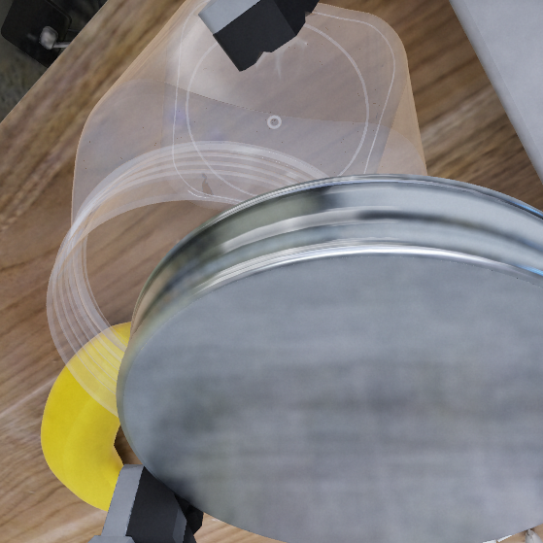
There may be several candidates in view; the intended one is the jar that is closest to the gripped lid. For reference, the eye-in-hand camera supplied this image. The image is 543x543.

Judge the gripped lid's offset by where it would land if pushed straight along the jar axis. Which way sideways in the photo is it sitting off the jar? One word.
right
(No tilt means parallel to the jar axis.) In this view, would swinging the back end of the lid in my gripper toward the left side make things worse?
No
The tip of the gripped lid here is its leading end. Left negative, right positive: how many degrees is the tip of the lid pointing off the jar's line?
-3°
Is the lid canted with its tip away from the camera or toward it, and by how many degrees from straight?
Tip toward the camera, 5°
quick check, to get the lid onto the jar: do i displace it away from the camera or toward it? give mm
away from the camera, 14.3 mm
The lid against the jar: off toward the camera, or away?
toward the camera
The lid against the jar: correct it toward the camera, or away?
away
